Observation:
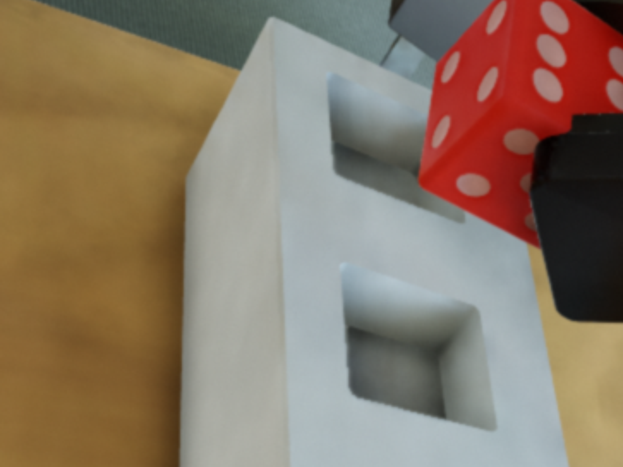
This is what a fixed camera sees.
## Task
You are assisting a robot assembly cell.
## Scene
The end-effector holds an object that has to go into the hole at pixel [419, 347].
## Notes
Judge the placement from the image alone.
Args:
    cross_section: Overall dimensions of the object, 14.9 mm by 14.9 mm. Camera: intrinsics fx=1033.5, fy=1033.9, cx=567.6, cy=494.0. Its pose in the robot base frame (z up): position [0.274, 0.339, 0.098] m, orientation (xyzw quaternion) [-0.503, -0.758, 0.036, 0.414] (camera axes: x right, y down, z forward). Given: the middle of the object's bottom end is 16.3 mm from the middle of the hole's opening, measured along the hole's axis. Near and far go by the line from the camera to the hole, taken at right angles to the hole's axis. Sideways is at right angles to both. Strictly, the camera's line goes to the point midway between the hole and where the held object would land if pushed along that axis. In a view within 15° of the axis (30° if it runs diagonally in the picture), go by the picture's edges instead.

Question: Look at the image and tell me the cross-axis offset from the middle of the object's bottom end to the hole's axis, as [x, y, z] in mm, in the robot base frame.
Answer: [10.1, 4.4, 0.0]
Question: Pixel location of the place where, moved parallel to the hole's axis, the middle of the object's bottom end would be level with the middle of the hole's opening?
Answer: (408, 264)
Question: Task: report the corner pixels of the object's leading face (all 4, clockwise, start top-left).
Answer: (433, 62), (557, 136), (546, 256), (413, 188)
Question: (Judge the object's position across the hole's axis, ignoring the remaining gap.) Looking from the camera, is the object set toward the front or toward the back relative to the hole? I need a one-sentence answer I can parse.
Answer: It is set toward the back.
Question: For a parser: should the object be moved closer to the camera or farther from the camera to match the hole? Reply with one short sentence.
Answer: It should be moved closer to the camera.
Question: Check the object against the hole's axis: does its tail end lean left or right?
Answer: Right
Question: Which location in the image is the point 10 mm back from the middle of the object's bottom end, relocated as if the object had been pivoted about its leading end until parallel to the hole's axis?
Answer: (550, 85)
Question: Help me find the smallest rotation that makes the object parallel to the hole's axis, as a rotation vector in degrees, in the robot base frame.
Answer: [5, -12, 0]
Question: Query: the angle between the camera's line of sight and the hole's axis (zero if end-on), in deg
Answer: 49
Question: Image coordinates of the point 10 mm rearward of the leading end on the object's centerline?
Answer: (552, 104)
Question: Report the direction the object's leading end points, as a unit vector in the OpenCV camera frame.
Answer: [-0.61, 0.26, 0.75]
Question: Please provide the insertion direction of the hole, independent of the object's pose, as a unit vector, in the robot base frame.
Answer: [0.00, 0.00, -1.00]
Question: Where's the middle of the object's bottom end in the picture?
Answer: (490, 160)
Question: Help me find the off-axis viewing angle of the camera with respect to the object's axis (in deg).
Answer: 48
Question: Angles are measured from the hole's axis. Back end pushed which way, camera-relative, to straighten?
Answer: Away from the camera.
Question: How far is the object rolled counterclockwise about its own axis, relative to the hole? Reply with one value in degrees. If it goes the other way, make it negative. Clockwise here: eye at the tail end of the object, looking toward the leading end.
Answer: -7
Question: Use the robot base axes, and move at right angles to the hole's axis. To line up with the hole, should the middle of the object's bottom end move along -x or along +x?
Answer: +x
